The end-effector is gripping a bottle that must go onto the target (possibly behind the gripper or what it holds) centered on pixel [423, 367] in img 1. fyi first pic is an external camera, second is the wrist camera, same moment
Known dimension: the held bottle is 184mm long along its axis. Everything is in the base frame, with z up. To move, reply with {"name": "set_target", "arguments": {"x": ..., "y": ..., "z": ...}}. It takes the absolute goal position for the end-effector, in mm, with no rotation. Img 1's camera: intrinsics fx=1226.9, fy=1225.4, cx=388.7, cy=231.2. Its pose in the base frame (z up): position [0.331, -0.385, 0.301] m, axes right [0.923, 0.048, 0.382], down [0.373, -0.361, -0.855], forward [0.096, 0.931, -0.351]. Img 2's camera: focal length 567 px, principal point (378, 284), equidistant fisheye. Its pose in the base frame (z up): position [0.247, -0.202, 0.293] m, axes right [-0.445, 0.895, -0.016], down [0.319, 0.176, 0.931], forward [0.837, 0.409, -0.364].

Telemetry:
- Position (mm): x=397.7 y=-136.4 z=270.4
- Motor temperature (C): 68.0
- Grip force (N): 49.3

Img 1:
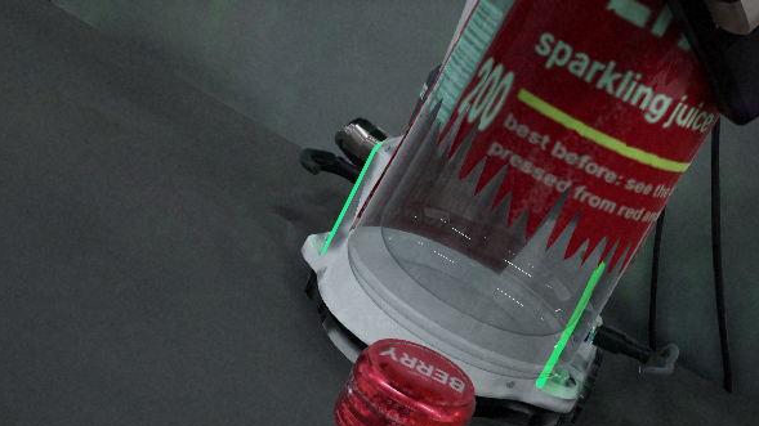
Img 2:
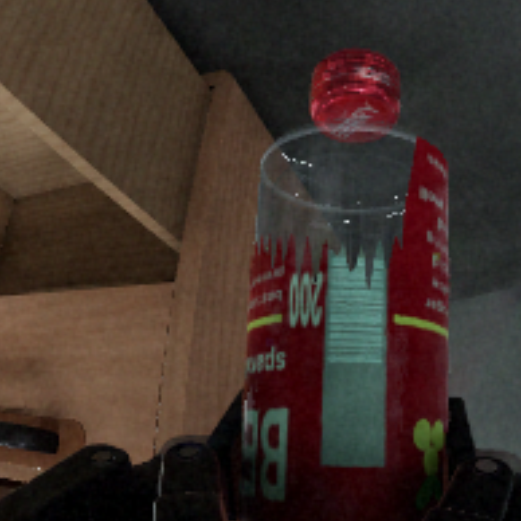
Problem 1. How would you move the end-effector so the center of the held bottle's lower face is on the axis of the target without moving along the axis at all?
{"name": "set_target", "arguments": {"x": 397.3, "y": -137.1, "z": 270.4}}
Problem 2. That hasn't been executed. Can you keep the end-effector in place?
{"name": "set_target", "arguments": {"x": 397.7, "y": -136.4, "z": 270.4}}
